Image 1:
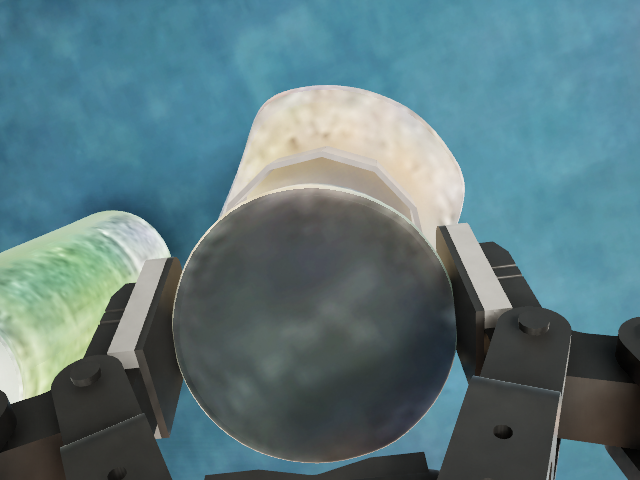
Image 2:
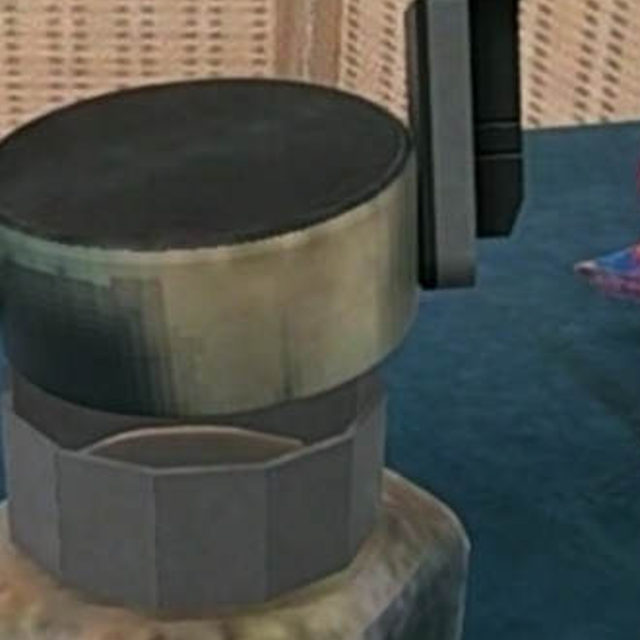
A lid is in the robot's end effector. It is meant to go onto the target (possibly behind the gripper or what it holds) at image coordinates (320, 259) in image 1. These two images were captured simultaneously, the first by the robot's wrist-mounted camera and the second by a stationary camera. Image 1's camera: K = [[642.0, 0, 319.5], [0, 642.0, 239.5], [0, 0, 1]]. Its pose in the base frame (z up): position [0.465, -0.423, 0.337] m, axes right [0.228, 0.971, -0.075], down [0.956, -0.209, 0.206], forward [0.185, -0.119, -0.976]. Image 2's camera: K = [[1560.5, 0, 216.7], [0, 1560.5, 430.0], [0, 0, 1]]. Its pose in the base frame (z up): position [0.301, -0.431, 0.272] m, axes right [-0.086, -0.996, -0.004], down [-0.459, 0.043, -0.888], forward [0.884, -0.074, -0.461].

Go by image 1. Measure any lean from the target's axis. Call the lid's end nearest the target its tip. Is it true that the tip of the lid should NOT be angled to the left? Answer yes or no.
yes
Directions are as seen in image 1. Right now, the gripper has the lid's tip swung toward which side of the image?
Left
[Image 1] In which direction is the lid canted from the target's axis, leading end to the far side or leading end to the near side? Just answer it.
far side
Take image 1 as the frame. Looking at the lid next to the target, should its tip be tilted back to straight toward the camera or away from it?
Its tip should be tilted back toward the camera.
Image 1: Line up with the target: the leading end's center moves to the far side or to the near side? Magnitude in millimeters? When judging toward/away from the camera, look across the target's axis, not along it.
near side, 9.9 mm
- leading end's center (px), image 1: [315, 304]
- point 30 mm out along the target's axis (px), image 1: [310, 292]
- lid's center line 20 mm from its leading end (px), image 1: [314, 324]
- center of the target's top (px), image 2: [191, 380]
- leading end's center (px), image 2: [207, 308]
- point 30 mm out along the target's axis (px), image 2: [189, 177]
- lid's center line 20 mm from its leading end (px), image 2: [194, 181]
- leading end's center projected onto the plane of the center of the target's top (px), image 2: [207, 351]
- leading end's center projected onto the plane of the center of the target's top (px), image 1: [317, 296]
